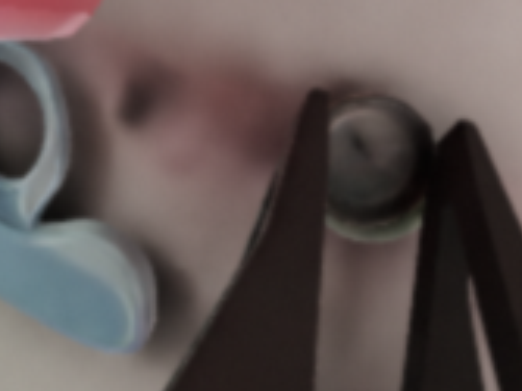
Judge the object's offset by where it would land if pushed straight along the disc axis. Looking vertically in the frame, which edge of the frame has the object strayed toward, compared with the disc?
The top edge
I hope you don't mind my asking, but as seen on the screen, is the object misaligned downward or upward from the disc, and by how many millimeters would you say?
Upward, 4 mm
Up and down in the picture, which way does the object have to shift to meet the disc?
Down
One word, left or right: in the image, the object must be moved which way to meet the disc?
right
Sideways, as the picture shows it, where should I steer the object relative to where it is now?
Further right
